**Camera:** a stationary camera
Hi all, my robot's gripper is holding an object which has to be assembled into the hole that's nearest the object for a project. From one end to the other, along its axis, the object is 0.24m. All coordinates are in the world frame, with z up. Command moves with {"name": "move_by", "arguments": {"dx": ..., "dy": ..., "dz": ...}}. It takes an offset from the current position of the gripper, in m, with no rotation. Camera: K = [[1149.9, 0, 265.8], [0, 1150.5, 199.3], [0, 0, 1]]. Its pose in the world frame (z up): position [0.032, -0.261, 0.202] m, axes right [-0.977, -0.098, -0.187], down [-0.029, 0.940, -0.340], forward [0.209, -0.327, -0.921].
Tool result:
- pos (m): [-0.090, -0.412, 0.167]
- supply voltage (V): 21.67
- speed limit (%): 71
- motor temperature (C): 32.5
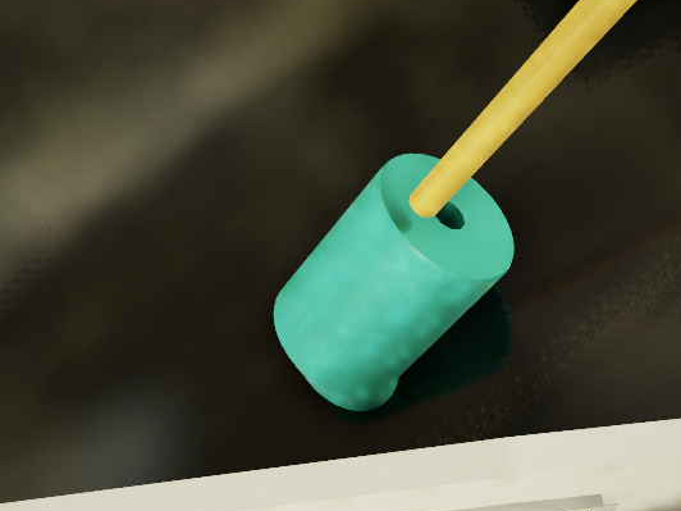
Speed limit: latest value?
71%

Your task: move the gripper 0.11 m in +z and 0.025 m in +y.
{"name": "move_by", "arguments": {"dx": 0.000, "dy": 0.025, "dz": 0.110}}
